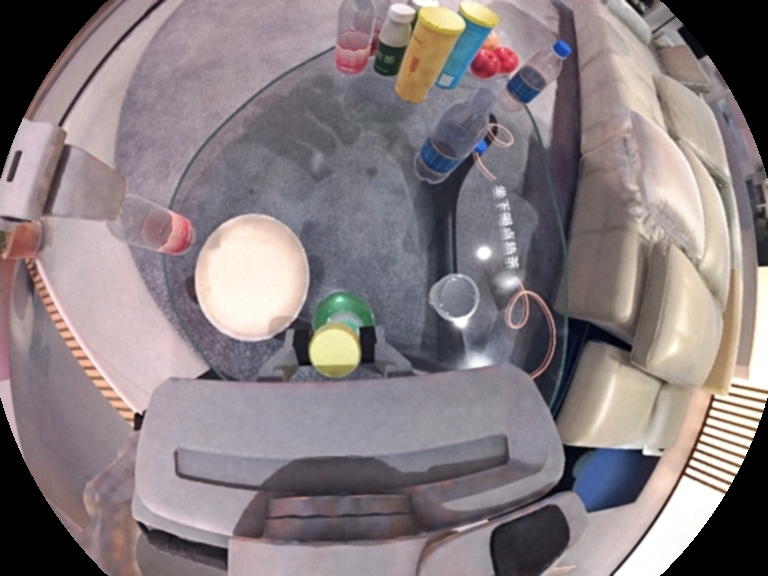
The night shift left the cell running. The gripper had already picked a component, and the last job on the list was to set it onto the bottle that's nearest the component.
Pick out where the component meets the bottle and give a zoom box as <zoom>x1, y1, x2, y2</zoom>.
<zoom>300, 300, 400, 400</zoom>
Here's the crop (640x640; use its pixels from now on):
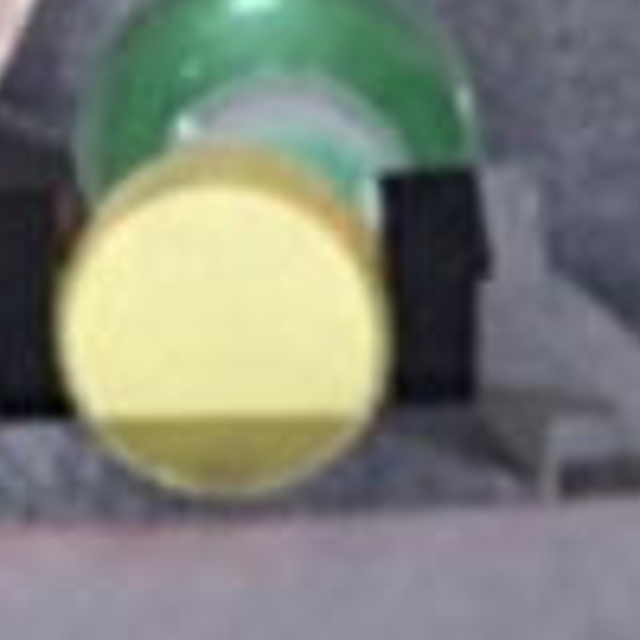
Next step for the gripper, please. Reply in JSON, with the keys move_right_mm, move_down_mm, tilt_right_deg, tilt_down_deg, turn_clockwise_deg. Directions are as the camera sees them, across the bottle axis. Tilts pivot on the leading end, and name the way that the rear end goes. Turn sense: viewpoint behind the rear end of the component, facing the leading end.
{"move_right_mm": 6.1, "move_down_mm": -2.6, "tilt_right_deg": 1, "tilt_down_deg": 1, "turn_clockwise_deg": 0}
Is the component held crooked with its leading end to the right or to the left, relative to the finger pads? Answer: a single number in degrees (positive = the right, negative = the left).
0
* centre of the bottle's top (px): (285, 219)
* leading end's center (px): (230, 298)
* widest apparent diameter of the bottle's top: 217 px
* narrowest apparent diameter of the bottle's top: 211 px
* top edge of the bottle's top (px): (284, 110)
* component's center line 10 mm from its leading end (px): (225, 318)
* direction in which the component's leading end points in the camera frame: [-0.13, 0.02, 0.99]
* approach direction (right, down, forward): [-0.16, 0.01, 0.99]
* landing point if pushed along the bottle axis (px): (234, 241)
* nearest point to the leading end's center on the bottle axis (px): (290, 272)
